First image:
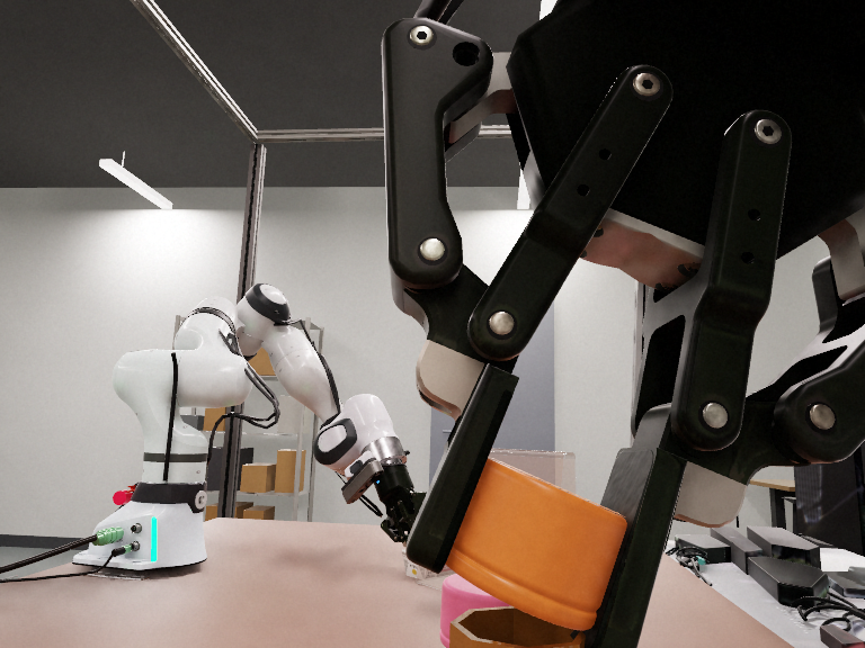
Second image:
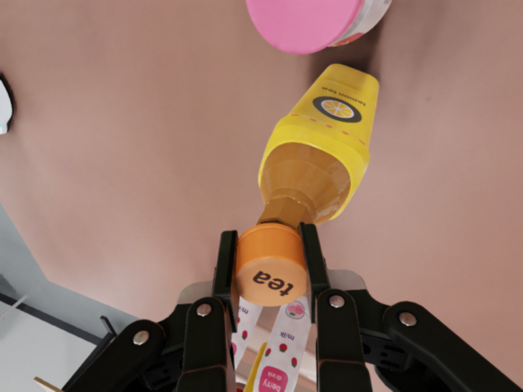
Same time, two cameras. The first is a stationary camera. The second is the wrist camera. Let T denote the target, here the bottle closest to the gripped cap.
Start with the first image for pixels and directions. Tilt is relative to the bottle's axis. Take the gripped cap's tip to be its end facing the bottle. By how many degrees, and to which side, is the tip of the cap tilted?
22° to the left

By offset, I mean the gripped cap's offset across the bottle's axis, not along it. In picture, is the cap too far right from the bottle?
No
